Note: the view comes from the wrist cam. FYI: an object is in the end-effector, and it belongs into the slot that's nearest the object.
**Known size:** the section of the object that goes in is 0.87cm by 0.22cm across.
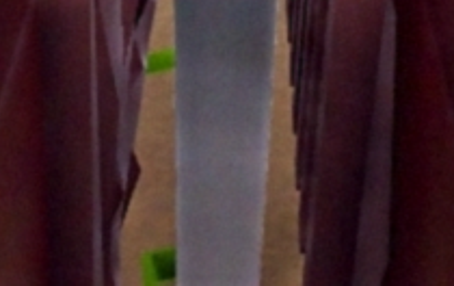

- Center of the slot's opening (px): (197, 258)
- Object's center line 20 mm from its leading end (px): (223, 132)
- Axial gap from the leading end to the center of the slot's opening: 4 mm
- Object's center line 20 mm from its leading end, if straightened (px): (184, 133)
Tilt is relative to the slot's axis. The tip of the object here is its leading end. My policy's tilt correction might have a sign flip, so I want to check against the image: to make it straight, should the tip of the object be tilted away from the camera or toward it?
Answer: The tip should be tilted toward the camera.
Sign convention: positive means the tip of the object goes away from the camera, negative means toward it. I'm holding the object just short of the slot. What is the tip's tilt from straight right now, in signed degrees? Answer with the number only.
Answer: 2
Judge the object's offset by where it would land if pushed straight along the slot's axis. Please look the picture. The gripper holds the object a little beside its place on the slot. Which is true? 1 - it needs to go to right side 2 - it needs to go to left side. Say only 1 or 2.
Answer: 2
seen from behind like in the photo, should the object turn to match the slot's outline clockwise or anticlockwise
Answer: anticlockwise
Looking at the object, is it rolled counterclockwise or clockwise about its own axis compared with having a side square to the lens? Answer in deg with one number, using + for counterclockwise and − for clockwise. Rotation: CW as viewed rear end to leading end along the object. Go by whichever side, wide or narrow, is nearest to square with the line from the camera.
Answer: -1
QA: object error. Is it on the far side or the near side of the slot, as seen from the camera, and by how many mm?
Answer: Near side, 7 mm
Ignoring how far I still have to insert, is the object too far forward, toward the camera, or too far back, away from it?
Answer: It's too far forward.
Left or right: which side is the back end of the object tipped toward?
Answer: Right
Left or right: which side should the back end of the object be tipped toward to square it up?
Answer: Left
